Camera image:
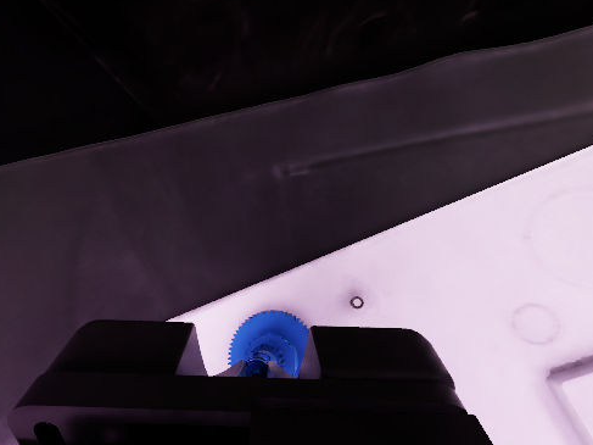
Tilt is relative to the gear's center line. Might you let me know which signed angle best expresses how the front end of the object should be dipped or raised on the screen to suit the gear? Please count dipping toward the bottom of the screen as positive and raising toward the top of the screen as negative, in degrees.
-3.8°

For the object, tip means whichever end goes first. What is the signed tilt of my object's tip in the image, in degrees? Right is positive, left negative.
-13.2°

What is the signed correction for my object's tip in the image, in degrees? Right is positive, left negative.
13.2°

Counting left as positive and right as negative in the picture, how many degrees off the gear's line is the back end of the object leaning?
-13.2°
